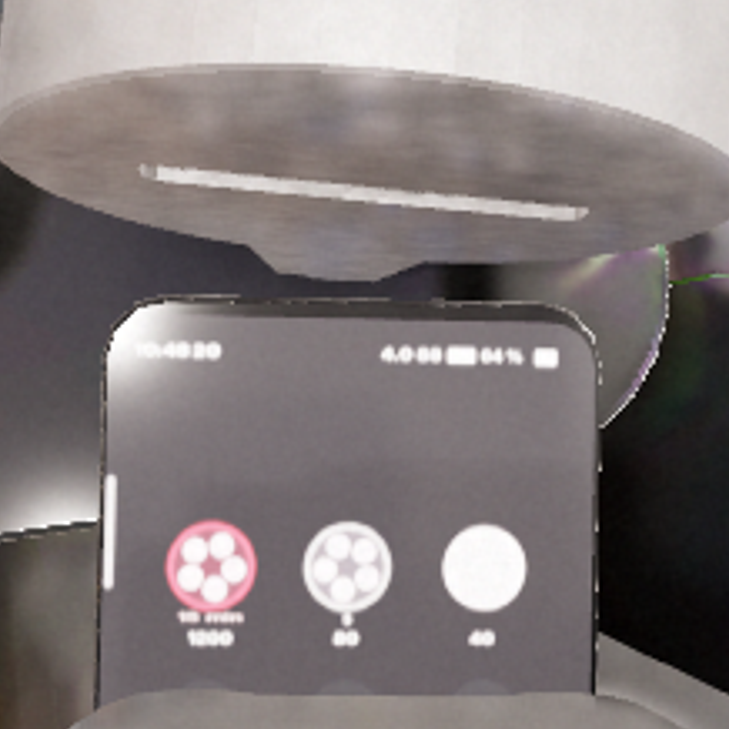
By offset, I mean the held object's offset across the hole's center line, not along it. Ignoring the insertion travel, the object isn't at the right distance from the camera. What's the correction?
Move it farther from the camera.
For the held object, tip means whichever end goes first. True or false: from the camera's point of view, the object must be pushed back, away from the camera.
True
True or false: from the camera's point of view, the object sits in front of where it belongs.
True
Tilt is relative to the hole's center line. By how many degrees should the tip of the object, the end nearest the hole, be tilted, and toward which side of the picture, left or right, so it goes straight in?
3° to the right
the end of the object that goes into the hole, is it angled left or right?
left
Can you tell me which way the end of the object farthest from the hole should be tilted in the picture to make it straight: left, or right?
Left
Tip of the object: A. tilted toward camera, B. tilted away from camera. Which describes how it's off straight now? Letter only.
A
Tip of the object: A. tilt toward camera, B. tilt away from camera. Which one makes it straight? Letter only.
B
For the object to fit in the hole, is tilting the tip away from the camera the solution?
Yes
